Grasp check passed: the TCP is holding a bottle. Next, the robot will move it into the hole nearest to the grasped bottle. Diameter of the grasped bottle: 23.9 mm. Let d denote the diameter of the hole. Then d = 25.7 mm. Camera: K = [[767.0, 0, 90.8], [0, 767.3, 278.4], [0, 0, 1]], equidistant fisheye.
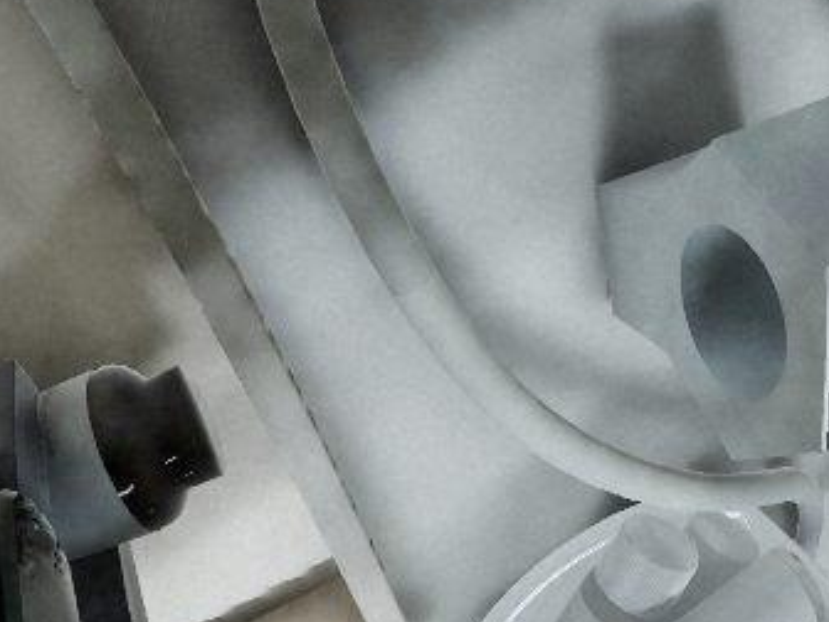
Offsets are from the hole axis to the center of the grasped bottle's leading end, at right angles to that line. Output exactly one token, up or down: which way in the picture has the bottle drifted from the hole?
up
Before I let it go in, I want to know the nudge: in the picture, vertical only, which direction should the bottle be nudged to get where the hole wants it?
Down
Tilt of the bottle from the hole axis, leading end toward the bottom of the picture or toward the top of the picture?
up
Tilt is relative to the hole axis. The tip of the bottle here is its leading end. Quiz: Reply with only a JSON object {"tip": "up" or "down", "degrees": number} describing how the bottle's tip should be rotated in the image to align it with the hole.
{"tip": "down", "degrees": 5.6}
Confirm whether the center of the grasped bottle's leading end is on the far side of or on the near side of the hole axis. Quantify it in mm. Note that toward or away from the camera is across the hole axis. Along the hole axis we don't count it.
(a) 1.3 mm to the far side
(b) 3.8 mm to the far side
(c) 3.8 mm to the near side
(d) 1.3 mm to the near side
b
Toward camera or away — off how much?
3.8 mm away from the camera.
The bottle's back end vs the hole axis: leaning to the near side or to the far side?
far side
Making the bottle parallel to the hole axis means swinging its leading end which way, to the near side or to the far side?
far side
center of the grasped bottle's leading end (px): (201,419)
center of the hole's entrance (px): (729,314)
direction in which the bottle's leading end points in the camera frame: [0.87, -0.41, -0.26]
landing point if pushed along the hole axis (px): (692,247)
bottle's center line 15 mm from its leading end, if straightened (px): (96,449)
